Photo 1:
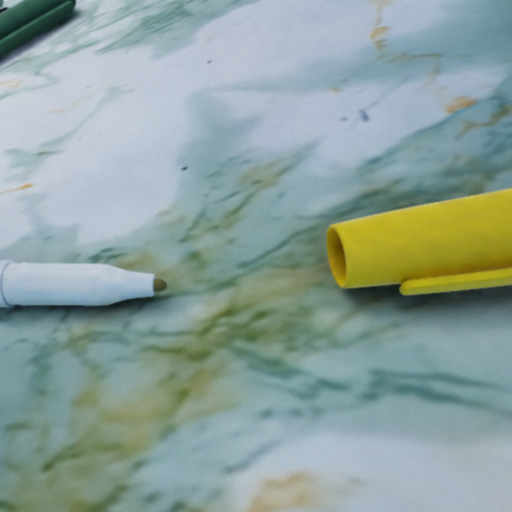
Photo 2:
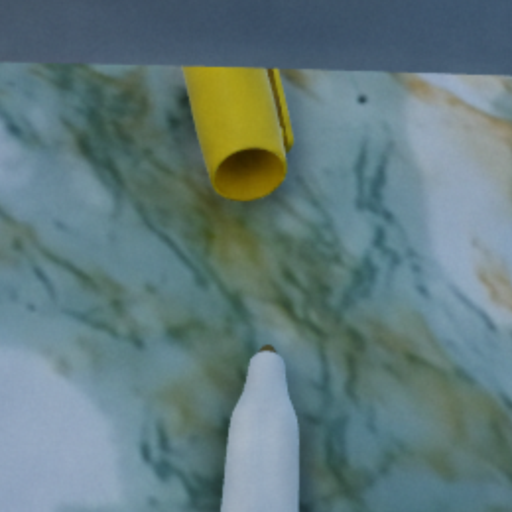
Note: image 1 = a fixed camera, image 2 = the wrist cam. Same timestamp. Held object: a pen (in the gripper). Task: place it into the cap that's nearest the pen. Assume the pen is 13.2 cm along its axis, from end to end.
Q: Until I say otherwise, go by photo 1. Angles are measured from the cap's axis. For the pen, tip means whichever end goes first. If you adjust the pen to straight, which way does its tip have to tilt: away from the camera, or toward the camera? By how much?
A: Away from the camera, 8 degrees

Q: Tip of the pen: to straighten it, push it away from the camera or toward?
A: Away

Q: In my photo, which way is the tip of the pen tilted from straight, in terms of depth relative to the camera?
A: Toward the camera

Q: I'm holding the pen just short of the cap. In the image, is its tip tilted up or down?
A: Down

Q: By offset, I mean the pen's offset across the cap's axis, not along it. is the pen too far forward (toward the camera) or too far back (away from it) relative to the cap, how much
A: too far back, 3.1 mm
